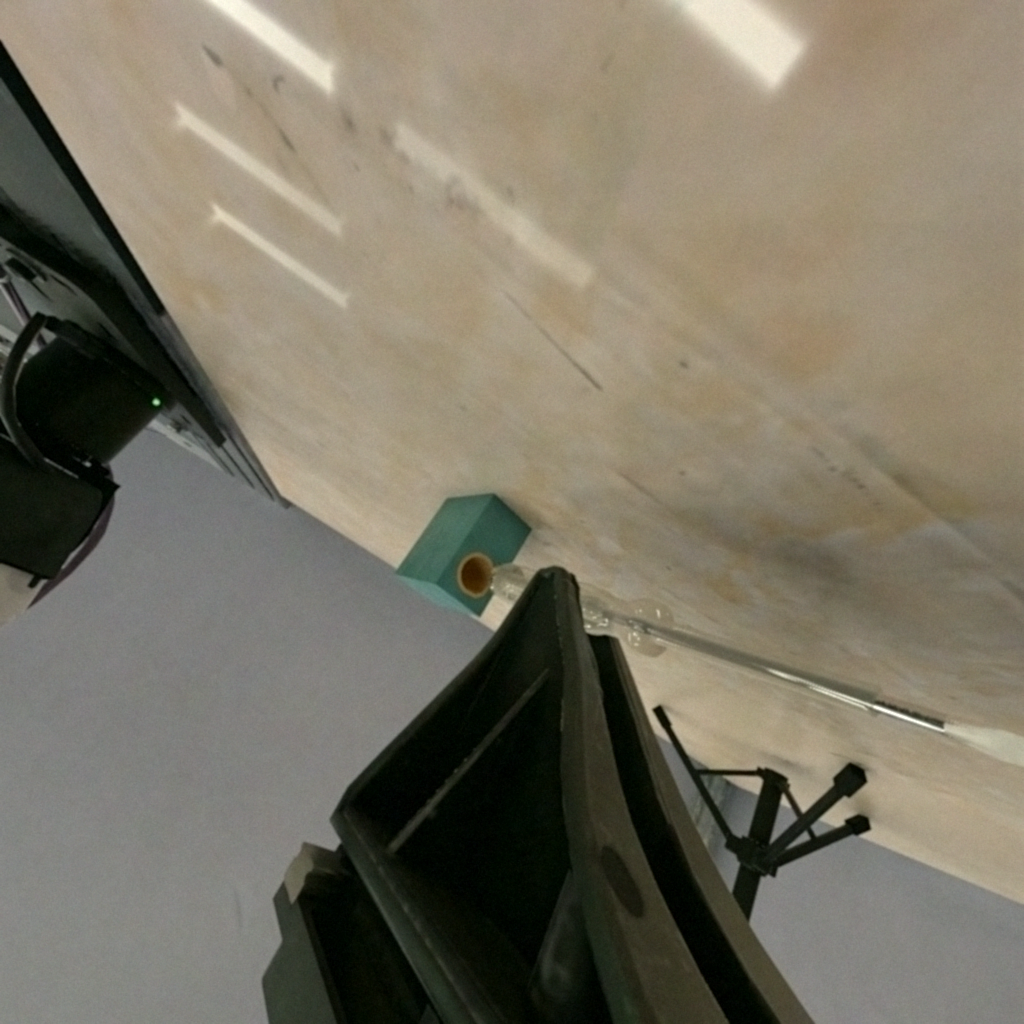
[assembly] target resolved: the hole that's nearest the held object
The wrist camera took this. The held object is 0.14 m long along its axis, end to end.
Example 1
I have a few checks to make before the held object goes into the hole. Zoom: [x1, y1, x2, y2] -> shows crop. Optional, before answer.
[400, 520, 530, 650]
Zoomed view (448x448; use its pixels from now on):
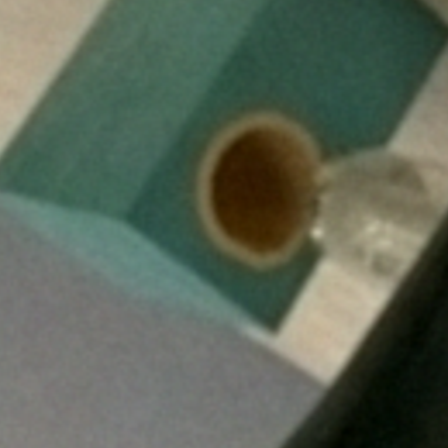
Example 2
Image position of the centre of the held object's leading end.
(348, 205)
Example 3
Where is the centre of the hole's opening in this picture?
(263, 190)
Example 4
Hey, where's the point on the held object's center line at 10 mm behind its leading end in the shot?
(397, 221)
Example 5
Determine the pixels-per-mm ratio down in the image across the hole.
7.9
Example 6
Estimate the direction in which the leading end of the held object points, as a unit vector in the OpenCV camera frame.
[-0.53, -0.04, 0.85]
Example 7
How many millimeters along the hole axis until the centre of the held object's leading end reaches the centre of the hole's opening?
29 mm
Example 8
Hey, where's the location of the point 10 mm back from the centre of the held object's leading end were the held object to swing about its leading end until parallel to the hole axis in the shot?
(401, 215)
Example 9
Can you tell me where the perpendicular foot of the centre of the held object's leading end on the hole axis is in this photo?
(394, 213)
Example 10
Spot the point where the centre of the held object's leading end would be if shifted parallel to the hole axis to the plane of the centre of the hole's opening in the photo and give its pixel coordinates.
(220, 183)
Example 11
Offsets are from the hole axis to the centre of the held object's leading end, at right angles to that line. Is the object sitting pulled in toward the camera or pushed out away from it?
Pulled in toward the camera, 6 mm.
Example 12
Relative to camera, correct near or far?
Far
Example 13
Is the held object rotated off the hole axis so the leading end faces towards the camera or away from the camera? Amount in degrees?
3° away
